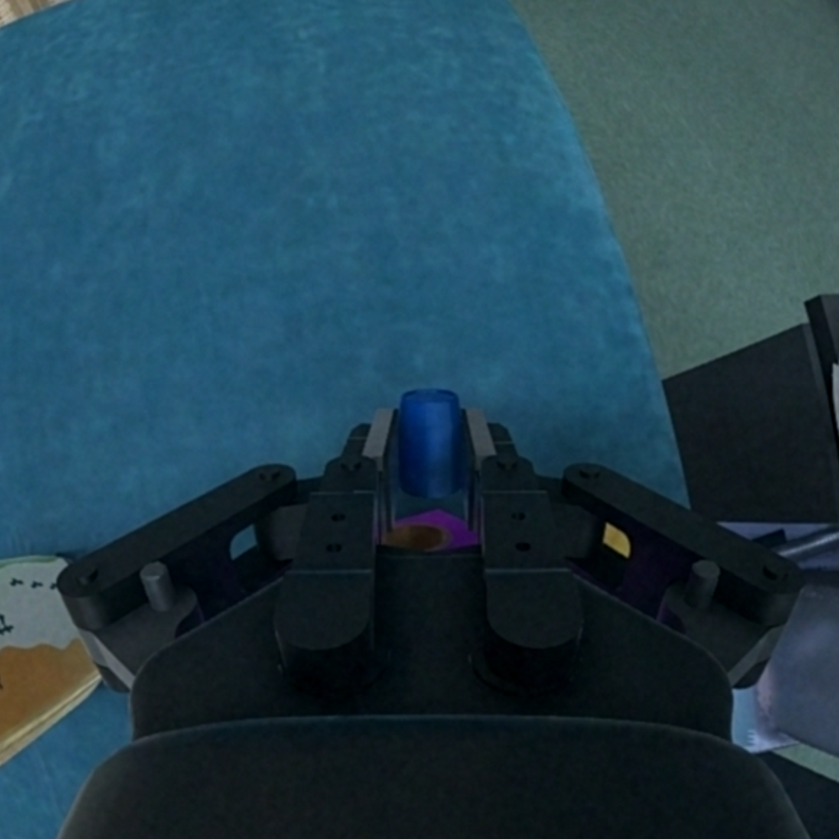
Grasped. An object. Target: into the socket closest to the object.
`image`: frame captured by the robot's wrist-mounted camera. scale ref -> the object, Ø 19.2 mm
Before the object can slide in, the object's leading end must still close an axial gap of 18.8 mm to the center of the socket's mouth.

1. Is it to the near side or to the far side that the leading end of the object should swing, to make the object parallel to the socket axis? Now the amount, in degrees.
5 degrees to the near side
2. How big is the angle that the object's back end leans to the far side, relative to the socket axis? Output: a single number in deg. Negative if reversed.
-5
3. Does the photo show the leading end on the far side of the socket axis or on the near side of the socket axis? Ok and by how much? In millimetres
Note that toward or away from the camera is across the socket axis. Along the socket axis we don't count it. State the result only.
3.1 mm to the near side
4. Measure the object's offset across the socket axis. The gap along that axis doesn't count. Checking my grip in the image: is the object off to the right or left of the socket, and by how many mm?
Right, 5.7 mm
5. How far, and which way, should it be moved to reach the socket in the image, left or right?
5.7 mm left
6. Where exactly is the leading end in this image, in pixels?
(430, 485)
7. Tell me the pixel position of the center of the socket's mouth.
(414, 537)
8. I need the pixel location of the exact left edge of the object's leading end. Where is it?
(399, 486)
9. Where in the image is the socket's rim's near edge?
(414, 550)
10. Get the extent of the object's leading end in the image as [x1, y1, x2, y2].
[399, 473, 461, 499]
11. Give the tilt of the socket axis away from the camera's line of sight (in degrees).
65
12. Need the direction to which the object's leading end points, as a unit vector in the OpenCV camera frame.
[0.00, 0.98, 0.20]
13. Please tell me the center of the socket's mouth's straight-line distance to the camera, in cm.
16.8 cm
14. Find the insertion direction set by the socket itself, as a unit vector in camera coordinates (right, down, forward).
[0.02, 0.99, 0.11]
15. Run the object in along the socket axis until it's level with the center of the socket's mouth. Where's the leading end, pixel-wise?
(432, 540)
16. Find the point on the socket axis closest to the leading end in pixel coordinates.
(412, 483)
